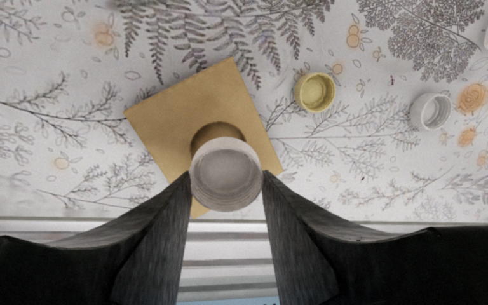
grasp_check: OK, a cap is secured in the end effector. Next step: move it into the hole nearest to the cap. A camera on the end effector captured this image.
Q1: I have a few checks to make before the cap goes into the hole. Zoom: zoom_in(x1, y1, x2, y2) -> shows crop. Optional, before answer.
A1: zoom_in(150, 90, 280, 220)
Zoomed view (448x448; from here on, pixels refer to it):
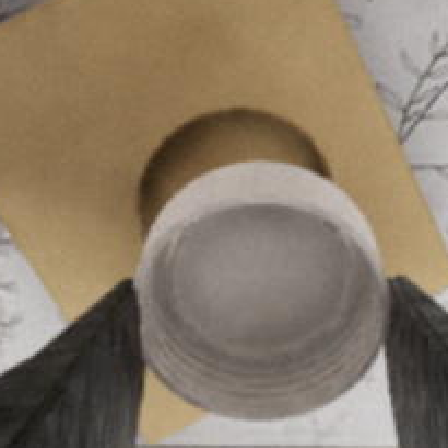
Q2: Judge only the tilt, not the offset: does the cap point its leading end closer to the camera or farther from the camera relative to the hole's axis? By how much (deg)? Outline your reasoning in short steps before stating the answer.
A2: Leading end at (261, 266)
10 mm back along its center line: (261, 294)
If it were straight, that would be at (270, 288)
The difference has a component of 3.6 px farther from the camera
At about 5.68 px/mm, that's 3.6 / 5.68 = 0.6 mm
Its back end leans asin(0.6 / 10) = 3° that way, so its leading end points closer to the camera
Answer: 3° closer
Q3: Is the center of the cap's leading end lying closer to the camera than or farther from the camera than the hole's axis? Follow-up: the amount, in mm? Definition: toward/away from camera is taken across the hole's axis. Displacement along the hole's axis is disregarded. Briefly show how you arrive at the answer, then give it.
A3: Leading end at (261, 266), hole at (238, 207)
Gap along the axis ≈ 32.7 mm
Pushed straight in, it lands at (239, 210)
Its miss has a component of 2.8 px farther from the camera
Scale that way ≈ 4.61 px/mm
Offset = 2.8 / 4.61 = 0.6 mm
Answer: 0.6 mm farther
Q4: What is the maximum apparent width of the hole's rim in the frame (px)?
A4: 200
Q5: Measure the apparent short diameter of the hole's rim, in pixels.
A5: 189
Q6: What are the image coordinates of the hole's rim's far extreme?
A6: (272, 292)
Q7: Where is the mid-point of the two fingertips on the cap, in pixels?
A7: (261, 265)
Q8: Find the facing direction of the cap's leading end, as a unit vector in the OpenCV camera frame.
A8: [-0.07, -0.41, 0.91]
